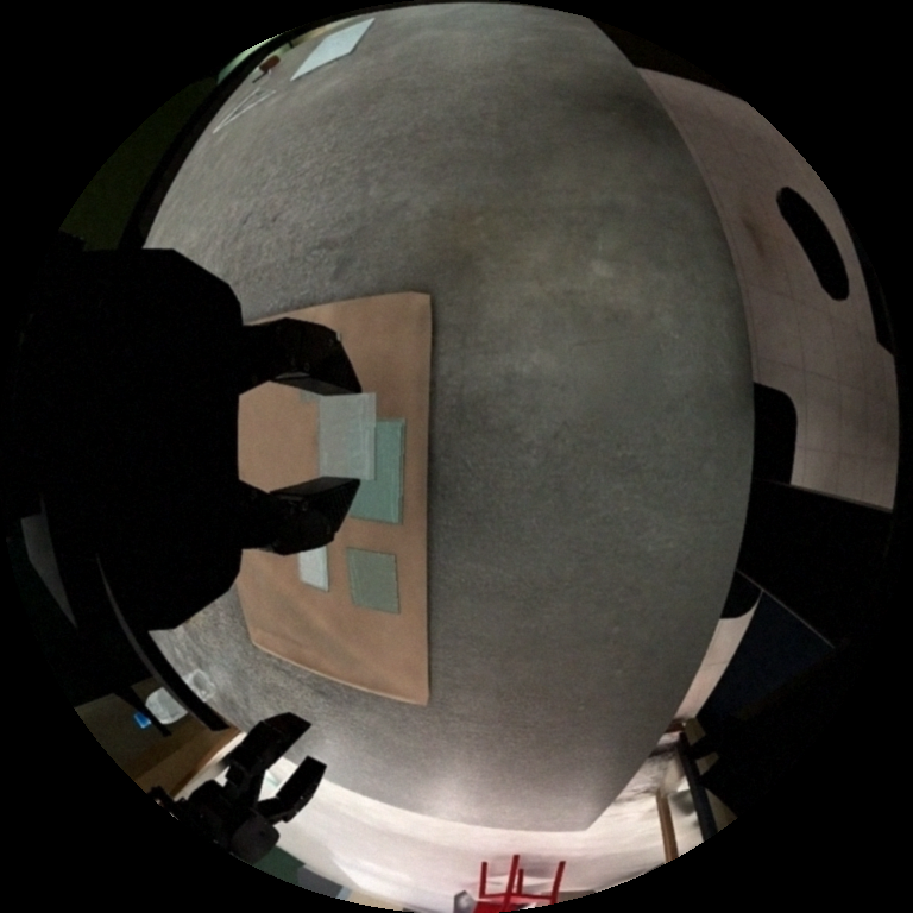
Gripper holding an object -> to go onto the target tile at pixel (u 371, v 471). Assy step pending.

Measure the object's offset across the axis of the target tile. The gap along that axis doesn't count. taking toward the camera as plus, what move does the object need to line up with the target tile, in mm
+1.9 mm

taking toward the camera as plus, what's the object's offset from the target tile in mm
-1.9 mm

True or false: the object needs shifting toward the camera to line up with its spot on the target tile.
True

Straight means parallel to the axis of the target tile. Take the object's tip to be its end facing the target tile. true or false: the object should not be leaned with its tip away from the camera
true

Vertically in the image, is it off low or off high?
High

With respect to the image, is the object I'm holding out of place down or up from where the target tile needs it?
up

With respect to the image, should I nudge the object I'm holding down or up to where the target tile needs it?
down

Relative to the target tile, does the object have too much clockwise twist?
No.

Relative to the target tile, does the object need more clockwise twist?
Yes.
